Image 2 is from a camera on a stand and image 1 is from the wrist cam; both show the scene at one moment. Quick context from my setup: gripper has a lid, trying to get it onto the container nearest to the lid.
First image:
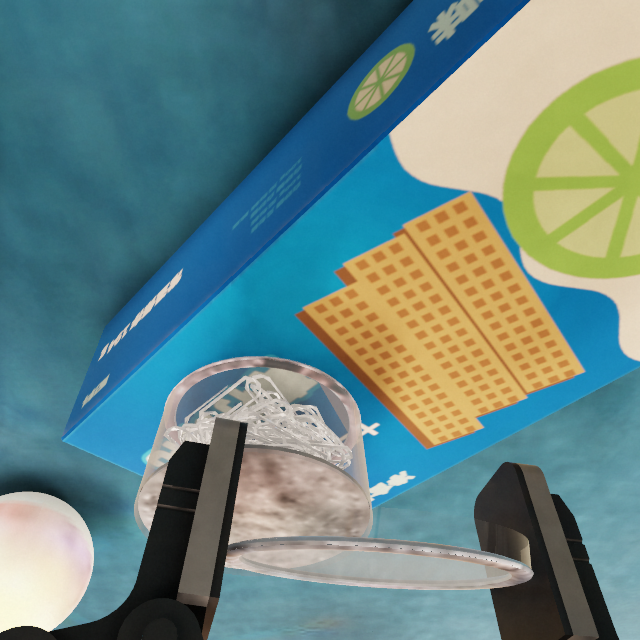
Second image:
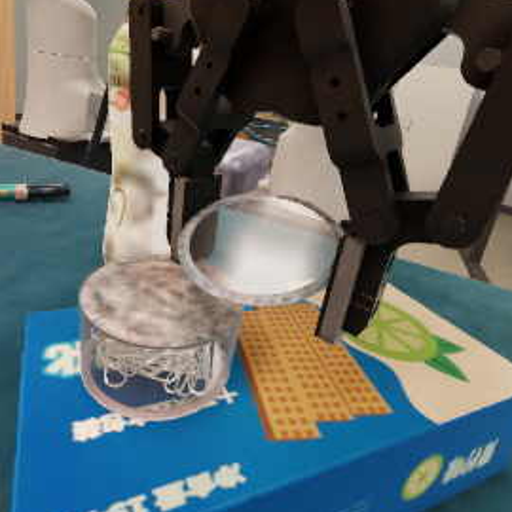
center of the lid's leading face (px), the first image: [373, 538]
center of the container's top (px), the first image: [255, 517]
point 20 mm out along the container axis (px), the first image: [248, 599]
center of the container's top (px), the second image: [165, 291]
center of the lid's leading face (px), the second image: [261, 250]
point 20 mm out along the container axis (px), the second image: [170, 241]
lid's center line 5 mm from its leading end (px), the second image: [260, 240]
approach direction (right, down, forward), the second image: [-0.14, 0.95, 0.29]
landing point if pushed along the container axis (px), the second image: [253, 289]
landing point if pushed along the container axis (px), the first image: [367, 468]
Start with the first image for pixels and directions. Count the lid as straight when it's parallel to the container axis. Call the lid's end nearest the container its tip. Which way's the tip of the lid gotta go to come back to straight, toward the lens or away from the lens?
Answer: Away
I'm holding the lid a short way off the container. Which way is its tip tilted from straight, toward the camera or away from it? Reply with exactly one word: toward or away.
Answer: toward
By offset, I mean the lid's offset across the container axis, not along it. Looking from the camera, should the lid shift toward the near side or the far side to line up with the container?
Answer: Far side
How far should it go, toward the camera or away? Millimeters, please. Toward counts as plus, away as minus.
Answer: -21.4 mm
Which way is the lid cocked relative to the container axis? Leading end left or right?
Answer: right
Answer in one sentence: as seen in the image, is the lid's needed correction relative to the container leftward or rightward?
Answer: Its needed correction is leftward.
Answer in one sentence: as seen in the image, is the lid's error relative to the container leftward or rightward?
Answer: Its error is rightward.
